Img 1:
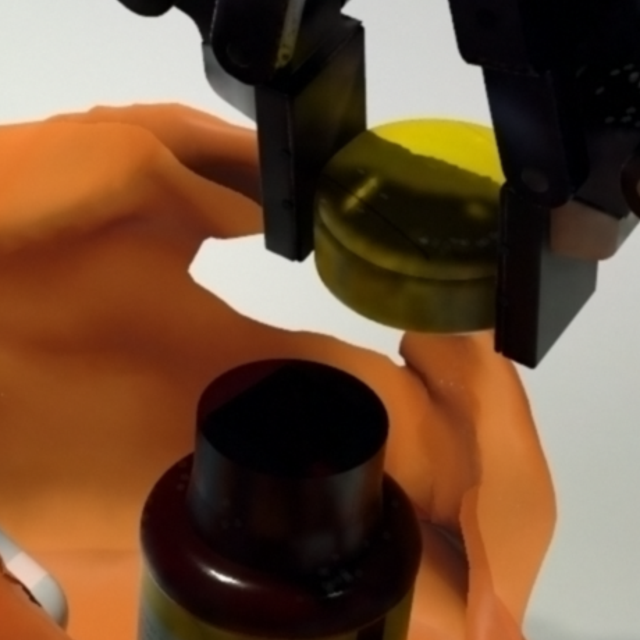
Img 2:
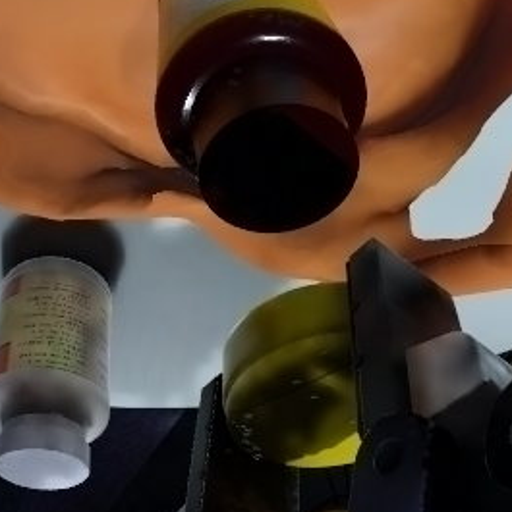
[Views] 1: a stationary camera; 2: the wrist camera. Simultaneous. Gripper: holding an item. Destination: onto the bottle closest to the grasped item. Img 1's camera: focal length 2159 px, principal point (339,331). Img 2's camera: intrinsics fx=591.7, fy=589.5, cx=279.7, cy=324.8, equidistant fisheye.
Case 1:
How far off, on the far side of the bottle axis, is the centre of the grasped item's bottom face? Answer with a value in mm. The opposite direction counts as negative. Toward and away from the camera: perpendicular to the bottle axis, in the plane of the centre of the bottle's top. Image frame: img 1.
8.0
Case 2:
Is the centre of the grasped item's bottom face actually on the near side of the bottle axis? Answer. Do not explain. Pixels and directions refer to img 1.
no
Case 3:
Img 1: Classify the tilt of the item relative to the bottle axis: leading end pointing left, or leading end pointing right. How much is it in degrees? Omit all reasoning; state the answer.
right, 2°
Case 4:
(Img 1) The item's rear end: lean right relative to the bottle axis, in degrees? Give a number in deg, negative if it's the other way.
-2
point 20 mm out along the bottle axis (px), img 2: (297,241)
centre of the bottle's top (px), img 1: (293,416)
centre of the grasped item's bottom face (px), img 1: (435,258)
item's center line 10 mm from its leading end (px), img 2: (333,396)
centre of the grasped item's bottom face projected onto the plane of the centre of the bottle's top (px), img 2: (298,247)
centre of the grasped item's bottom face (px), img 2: (325,354)
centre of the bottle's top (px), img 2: (280,173)
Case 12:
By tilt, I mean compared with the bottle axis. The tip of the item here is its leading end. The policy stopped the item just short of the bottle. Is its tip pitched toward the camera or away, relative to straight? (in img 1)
Its tip is pitched away from the camera.
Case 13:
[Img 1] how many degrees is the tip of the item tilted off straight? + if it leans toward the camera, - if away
-3°
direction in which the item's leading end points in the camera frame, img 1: [-0.05, 0.77, 0.63]
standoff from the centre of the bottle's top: 30.0 mm
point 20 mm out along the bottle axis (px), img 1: (302,321)
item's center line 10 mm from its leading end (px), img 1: (440,209)
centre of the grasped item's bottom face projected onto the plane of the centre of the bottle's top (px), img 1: (415,402)
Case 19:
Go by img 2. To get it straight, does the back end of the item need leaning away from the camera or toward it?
Away from the camera
